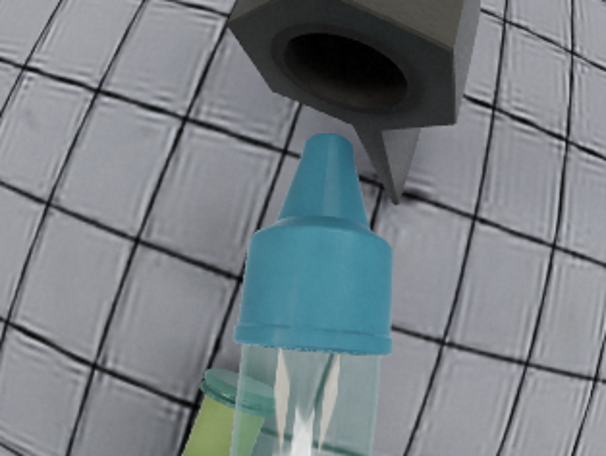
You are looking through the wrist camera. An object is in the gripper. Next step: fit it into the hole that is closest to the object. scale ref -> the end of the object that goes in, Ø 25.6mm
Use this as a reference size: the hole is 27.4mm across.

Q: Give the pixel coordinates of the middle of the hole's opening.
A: (344, 74)
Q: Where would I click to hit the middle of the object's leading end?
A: (328, 142)
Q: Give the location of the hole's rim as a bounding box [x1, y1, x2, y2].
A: [283, 33, 407, 108]
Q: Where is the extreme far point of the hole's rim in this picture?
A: (335, 100)
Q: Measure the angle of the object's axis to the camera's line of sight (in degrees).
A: 64°
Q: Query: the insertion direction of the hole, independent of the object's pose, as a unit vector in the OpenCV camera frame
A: [0.36, -0.90, 0.24]
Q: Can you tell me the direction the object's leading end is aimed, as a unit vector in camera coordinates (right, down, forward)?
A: [0.11, -0.93, 0.36]
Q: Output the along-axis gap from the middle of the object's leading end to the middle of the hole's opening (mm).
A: 9.0 mm
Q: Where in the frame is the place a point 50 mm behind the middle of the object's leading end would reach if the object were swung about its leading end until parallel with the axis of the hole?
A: (251, 345)
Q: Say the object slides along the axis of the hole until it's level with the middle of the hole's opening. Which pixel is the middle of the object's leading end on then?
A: (340, 109)
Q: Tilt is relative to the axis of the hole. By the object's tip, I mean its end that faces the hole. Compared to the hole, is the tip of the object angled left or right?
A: Left.
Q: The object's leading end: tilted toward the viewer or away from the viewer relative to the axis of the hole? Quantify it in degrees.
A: Away, 7°
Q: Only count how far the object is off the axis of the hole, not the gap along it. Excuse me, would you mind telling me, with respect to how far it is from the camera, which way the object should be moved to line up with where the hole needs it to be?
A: Nearer the camera
